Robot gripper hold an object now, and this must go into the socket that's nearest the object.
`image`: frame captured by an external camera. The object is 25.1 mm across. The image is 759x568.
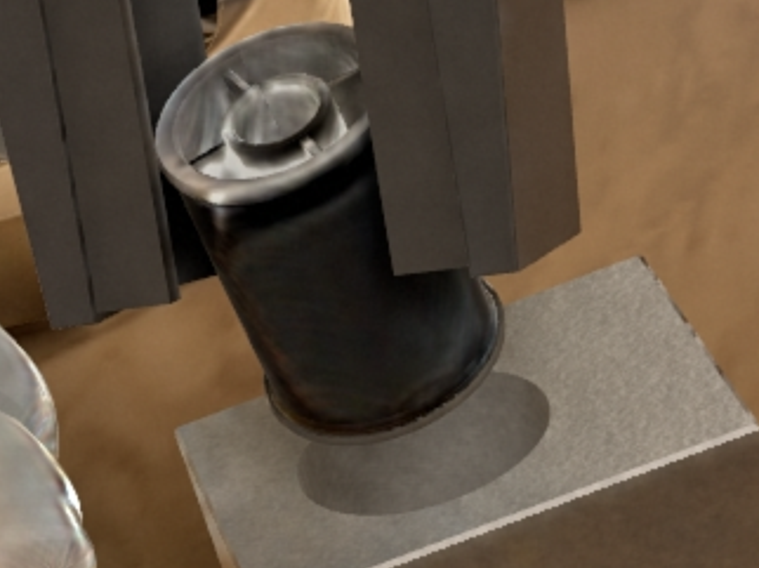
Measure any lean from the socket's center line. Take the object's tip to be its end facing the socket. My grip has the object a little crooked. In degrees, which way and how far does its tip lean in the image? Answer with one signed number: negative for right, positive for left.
-5°
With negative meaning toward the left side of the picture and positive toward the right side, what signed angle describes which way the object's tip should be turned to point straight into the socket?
-5°
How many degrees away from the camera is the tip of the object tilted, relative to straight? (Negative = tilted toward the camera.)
12°
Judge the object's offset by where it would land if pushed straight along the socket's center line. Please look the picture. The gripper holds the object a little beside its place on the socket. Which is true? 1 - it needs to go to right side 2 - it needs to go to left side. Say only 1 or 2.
1
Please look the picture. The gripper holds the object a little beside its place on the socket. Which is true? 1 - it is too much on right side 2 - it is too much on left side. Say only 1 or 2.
2
